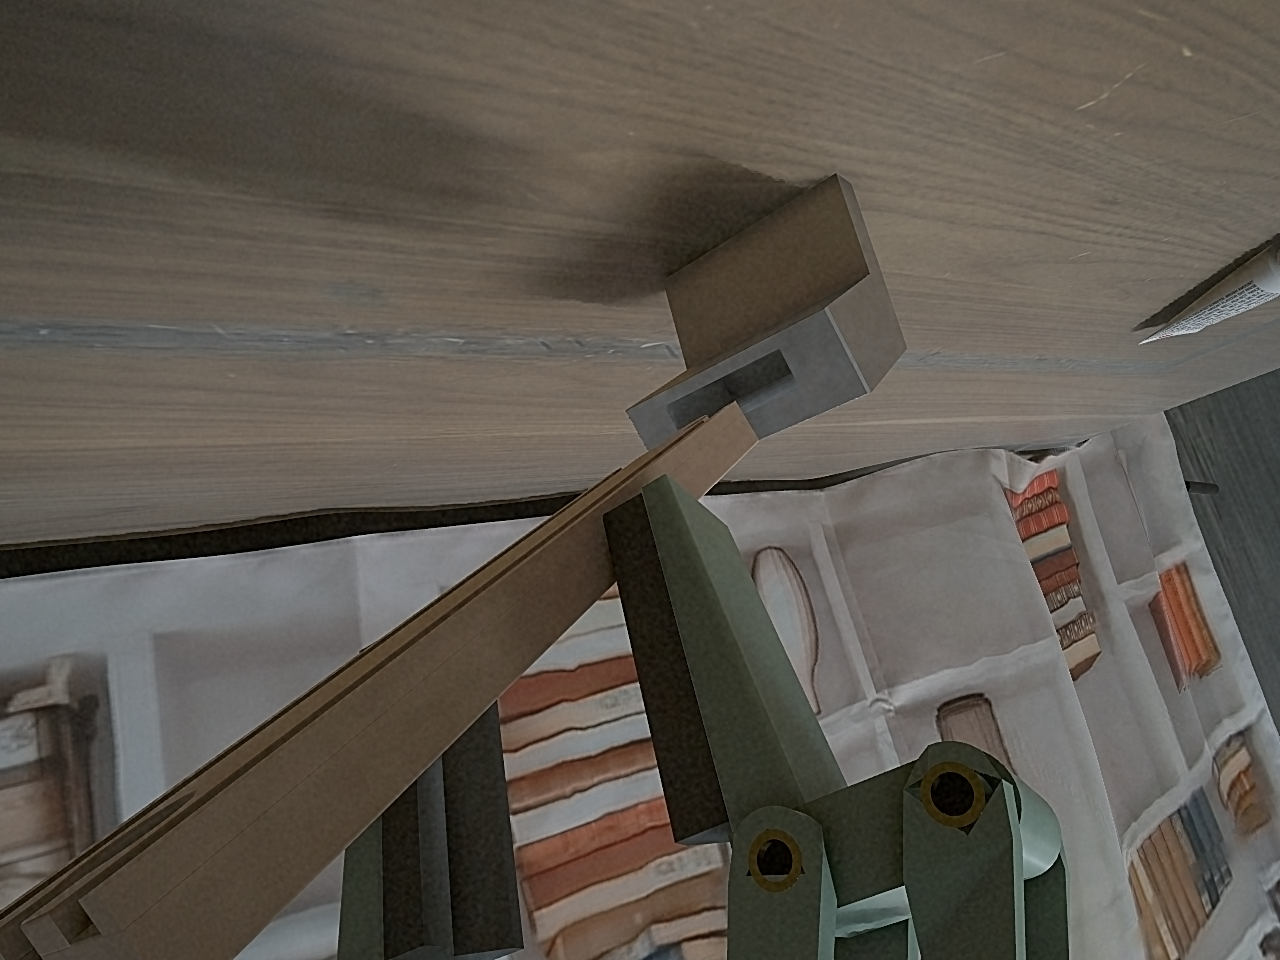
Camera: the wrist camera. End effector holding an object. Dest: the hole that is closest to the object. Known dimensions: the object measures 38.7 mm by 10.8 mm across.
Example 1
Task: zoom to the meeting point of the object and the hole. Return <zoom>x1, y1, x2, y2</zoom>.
<zoom>90, 200, 850, 960</zoom>
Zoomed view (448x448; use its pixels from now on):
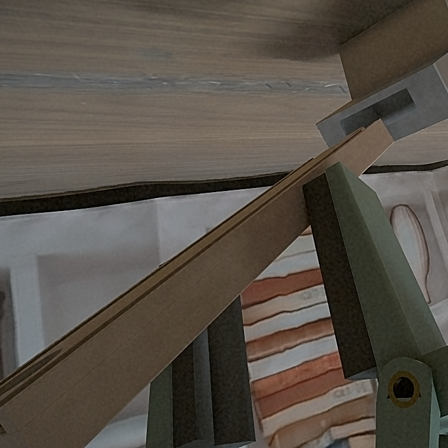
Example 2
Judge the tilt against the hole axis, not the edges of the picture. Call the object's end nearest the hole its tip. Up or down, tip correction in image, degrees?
Up 5°
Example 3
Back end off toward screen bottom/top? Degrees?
Toward screen top, 5°
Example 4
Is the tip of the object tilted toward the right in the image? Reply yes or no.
no
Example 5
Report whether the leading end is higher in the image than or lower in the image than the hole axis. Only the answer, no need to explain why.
lower
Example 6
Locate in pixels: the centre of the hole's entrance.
x=376, y=116
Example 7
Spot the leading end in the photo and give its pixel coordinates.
x=362, y=140
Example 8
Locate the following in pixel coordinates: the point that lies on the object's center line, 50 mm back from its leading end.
x=314, y=180
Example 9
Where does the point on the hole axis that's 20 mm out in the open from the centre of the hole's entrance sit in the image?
x=359, y=130
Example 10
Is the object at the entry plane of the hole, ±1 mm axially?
no
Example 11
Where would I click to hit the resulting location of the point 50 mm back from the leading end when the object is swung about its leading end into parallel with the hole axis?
x=306, y=188
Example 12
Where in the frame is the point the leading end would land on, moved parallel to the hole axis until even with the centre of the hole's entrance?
x=380, y=125
